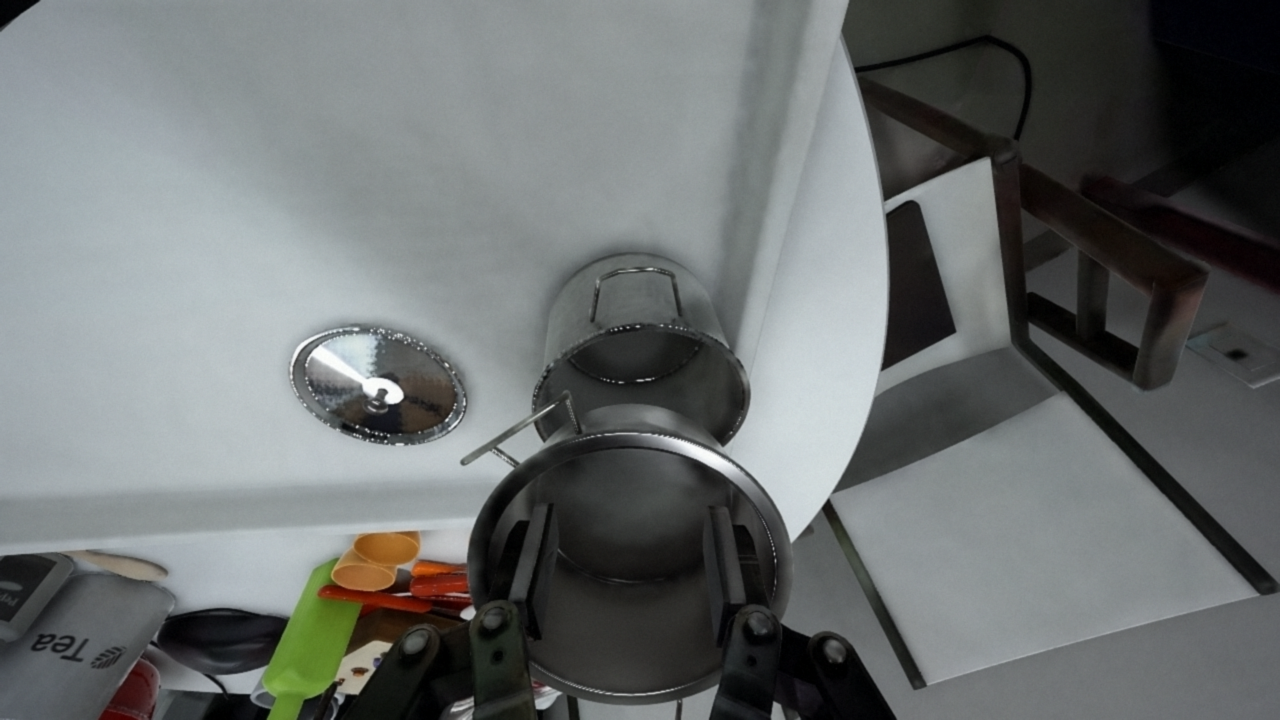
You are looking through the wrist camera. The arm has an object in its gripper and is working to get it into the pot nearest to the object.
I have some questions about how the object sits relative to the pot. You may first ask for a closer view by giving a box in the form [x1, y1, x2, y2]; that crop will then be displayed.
[400, 230, 850, 680]
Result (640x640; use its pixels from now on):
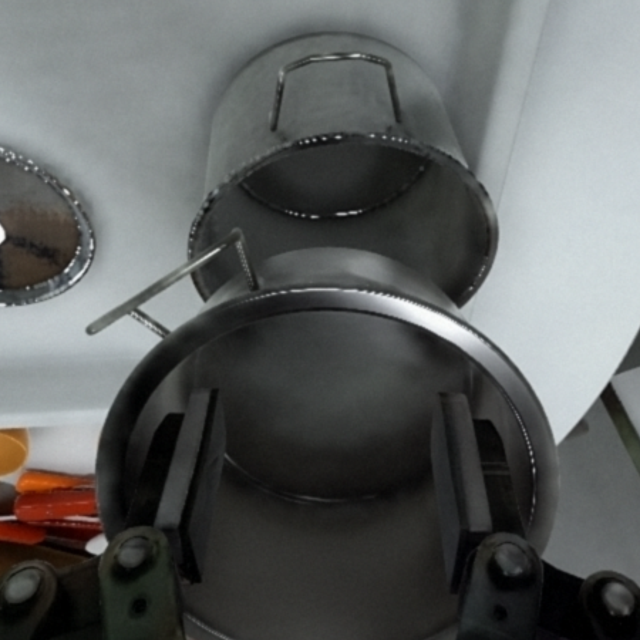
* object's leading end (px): x=330, y=384
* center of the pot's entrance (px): x=346, y=261
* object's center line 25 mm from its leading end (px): x=328, y=441
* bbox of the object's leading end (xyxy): [185, 248, 475, 505]
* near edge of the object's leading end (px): x=319, y=247
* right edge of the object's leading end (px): x=476, y=372
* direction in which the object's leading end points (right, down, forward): [0.00, -0.26, 0.96]
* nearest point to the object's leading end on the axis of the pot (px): x=358, y=352
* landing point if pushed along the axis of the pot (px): x=323, y=292
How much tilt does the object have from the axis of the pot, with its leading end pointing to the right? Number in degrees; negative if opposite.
+3
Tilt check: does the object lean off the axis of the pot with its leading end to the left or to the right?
right
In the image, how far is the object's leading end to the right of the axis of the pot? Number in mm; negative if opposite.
-8.4
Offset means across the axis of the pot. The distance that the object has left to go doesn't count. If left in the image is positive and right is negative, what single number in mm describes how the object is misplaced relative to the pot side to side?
+8.4 mm
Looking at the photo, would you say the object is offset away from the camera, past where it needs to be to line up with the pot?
Yes
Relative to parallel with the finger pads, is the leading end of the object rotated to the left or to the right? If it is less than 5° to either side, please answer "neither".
neither
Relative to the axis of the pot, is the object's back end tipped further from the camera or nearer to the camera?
nearer
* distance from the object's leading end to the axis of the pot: 15.8 mm
